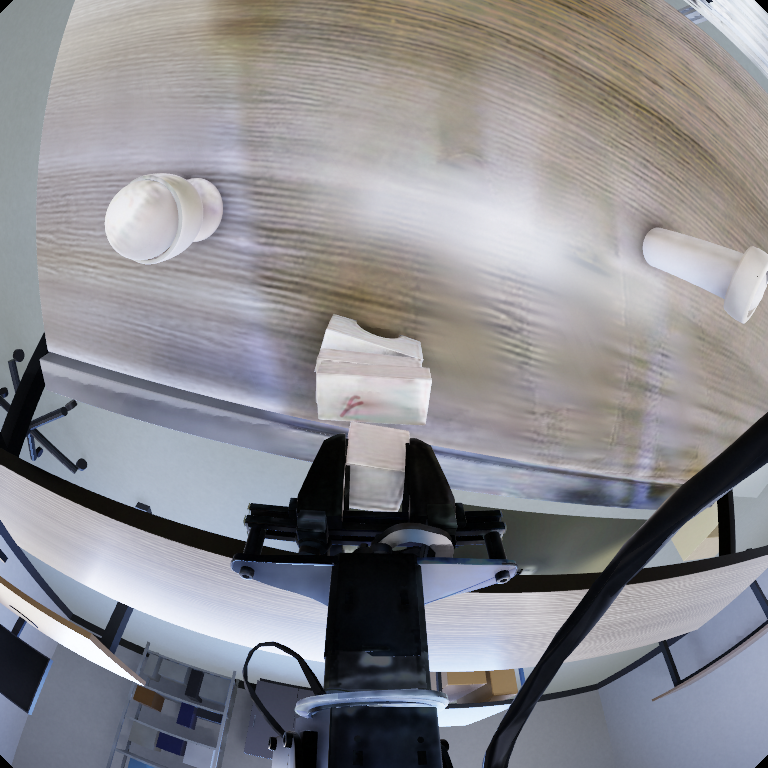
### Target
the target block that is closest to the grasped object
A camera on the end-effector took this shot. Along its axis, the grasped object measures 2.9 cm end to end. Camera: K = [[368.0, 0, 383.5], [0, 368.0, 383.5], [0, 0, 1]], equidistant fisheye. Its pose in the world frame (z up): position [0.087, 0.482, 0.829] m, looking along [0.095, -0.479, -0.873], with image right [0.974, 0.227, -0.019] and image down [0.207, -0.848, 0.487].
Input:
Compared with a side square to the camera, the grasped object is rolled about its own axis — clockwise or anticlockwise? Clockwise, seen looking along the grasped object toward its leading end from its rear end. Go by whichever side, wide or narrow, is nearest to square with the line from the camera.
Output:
Clockwise
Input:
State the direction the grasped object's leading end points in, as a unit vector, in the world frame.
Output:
[-0.03, 0.02, -1.00]
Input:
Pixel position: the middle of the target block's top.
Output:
(372, 401)
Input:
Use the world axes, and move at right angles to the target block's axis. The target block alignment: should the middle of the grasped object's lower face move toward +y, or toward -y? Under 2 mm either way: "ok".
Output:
+y
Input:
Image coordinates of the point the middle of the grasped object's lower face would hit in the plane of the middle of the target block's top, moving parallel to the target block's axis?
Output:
(376, 421)
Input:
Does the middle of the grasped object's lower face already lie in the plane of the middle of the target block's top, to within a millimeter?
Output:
No
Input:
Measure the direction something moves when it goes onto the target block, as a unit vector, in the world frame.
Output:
[0.00, 0.00, -1.00]
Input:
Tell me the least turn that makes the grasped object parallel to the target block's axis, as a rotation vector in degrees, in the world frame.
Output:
[-1, -2, 0]
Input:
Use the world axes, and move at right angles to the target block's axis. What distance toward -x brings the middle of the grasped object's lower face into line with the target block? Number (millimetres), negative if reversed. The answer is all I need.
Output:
5
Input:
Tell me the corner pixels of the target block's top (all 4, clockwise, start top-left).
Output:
(315, 373), (432, 380), (425, 426), (317, 420)
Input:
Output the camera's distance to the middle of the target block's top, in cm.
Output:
19.4 cm
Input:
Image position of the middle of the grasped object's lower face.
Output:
(374, 447)
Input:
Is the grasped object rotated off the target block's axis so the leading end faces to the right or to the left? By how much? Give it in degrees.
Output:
1.7° left
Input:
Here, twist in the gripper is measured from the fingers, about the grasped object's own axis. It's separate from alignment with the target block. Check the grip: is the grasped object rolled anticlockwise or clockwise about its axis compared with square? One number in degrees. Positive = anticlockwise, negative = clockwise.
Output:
-9.3
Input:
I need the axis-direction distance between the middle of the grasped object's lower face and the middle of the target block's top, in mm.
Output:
23
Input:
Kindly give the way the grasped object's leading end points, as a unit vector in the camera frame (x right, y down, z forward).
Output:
[-0.01, -0.51, 0.86]
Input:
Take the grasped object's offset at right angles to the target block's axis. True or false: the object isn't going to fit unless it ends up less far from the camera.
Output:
True
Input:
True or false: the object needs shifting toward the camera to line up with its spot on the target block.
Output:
True
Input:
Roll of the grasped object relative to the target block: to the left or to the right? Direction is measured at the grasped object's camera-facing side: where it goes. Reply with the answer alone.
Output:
Right
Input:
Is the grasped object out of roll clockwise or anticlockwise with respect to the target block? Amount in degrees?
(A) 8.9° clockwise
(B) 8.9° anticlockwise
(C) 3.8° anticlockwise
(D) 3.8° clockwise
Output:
A
